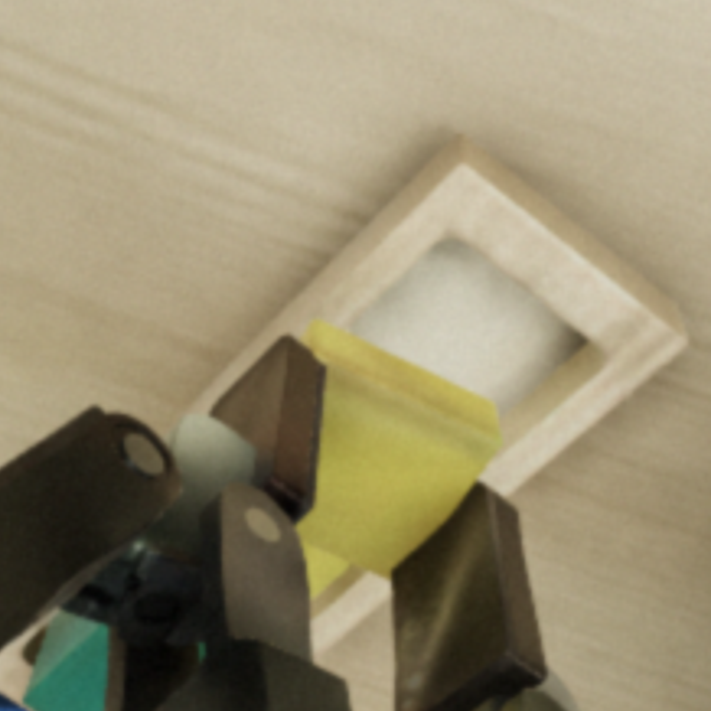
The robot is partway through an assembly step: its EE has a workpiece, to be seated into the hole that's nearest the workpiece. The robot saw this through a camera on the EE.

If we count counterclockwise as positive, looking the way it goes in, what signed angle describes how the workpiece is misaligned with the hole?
12°
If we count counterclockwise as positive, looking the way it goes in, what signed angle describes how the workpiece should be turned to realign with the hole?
-12°
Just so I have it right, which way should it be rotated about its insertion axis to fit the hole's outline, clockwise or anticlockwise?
Clockwise
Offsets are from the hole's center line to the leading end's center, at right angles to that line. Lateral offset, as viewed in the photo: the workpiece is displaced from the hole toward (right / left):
Left
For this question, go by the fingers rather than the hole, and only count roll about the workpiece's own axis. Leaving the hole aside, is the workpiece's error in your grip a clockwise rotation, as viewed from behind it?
No
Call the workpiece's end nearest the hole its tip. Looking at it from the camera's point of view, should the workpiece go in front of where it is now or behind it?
behind
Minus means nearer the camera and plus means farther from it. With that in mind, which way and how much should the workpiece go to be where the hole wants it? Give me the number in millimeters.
+8 mm
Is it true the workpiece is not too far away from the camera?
Yes
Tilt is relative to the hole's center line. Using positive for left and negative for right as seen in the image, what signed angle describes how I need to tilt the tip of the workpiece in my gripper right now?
-3°
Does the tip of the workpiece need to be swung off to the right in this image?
Yes.
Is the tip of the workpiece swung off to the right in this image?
No.
